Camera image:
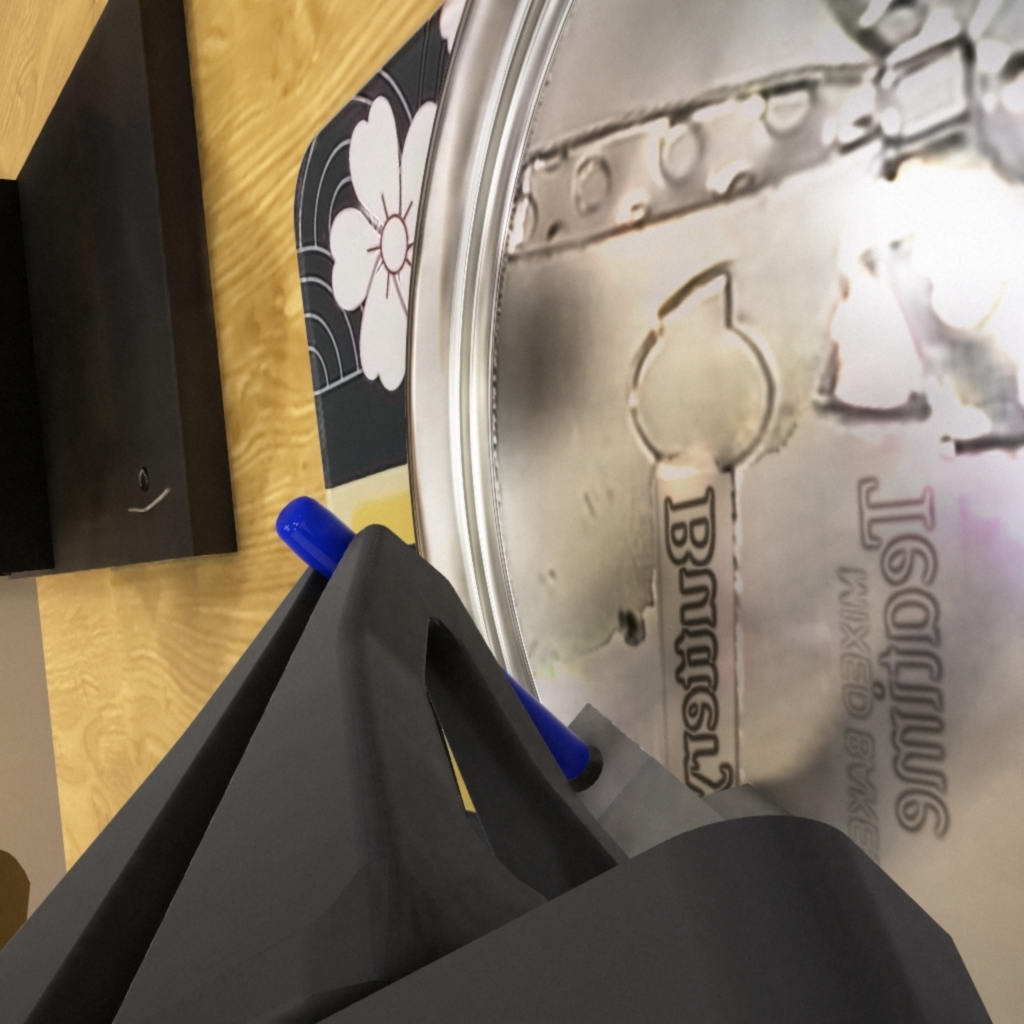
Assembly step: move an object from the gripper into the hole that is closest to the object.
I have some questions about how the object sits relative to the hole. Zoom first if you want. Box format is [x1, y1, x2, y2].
[530, 710, 630, 810]
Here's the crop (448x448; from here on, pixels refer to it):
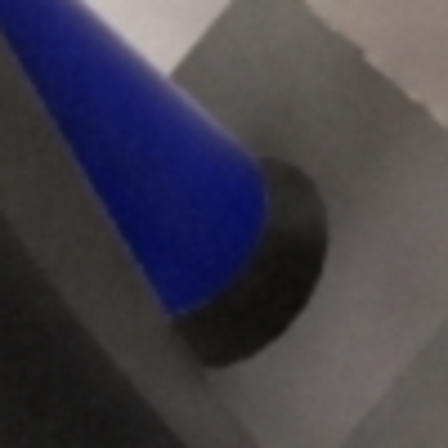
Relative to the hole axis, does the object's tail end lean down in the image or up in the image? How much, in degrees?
up, 2 deg
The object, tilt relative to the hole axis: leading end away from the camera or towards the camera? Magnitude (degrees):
towards, 4 deg
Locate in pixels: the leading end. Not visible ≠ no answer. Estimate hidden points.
(191, 232)
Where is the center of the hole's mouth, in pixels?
(231, 261)
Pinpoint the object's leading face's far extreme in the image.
(139, 191)
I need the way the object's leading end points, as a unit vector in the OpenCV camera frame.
[0.60, 0.62, 0.51]
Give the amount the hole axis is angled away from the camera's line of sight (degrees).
44 deg
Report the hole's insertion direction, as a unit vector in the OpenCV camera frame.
[0.58, 0.57, 0.57]
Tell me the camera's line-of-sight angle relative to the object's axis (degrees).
48 deg
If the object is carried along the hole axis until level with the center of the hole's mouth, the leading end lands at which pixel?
(223, 259)
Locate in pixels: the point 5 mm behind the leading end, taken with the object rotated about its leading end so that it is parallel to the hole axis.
(100, 160)
